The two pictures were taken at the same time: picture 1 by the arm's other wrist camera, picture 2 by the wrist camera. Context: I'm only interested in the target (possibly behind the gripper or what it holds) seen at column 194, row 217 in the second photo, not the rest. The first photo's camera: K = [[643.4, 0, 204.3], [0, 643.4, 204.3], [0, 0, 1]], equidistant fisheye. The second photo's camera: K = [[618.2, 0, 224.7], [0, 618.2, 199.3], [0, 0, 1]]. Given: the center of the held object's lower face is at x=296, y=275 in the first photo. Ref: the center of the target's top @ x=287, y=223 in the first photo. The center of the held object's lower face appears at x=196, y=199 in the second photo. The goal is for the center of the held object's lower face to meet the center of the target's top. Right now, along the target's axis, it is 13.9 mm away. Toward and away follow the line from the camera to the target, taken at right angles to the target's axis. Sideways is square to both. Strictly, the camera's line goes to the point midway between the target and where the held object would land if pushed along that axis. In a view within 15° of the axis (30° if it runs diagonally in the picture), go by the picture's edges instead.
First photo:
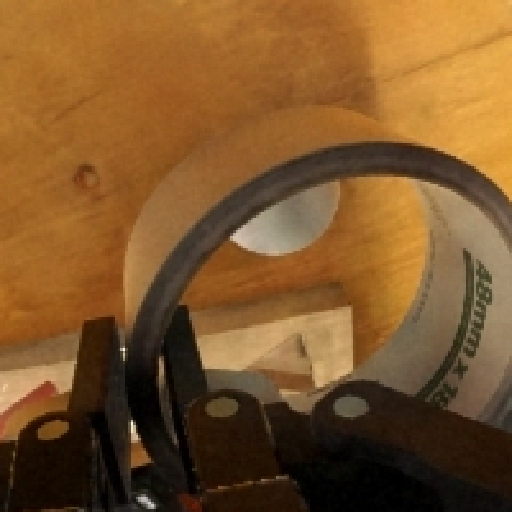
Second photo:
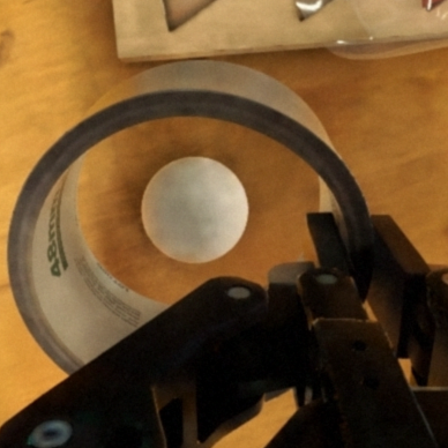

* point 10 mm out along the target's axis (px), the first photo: x=295, y=244
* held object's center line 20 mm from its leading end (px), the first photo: x=318, y=307
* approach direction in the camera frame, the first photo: [-0.10, -0.52, 0.85]
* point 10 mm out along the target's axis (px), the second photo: x=194, y=221
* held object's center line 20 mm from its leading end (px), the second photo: x=192, y=223
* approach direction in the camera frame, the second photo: [-0.05, -0.11, 0.99]
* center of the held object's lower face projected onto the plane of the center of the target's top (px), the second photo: x=196, y=195
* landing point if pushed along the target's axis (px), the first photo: x=286, y=245
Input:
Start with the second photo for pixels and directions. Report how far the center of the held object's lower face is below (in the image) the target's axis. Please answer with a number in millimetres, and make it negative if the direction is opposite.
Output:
-8
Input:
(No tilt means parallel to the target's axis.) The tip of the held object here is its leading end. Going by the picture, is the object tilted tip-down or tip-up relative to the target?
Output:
tip-up
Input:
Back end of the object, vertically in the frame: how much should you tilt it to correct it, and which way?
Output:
13.9°, up
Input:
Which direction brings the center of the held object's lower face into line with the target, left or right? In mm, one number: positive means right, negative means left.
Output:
-1
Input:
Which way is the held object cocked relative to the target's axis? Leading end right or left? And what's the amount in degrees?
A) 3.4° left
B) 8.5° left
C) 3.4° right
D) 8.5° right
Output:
C
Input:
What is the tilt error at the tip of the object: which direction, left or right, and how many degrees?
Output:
Right, 3.4°
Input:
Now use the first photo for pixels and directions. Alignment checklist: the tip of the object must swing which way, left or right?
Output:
right
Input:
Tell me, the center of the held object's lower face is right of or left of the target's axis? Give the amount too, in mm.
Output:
3 mm left
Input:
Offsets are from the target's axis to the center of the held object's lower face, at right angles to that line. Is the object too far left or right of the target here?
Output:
left
